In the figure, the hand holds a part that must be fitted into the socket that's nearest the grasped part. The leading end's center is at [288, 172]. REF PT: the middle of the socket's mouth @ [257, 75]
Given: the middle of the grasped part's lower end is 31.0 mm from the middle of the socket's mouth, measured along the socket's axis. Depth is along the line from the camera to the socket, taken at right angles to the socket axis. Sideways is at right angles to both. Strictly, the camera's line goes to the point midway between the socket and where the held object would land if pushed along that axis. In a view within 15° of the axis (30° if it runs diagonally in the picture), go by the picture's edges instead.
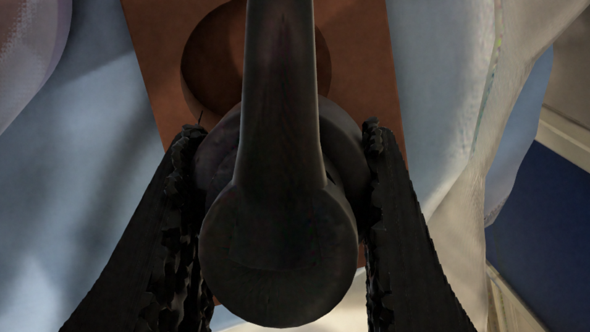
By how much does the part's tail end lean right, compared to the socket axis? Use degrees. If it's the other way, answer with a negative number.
-9
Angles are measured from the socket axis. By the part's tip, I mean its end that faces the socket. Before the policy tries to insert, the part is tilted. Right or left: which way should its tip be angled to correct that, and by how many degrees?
Left, 9 degrees
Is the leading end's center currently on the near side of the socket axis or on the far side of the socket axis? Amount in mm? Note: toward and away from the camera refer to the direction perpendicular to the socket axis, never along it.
10.5 mm to the far side
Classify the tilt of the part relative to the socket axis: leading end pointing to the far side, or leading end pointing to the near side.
far side
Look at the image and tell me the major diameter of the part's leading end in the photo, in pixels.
169
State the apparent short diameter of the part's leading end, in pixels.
163
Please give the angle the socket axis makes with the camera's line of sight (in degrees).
15
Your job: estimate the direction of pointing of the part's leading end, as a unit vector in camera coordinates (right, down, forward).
[0.07, -0.25, 0.97]
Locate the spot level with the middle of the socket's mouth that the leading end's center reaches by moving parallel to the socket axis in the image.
[265, 122]
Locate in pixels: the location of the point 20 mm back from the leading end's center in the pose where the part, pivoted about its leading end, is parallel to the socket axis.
[308, 220]
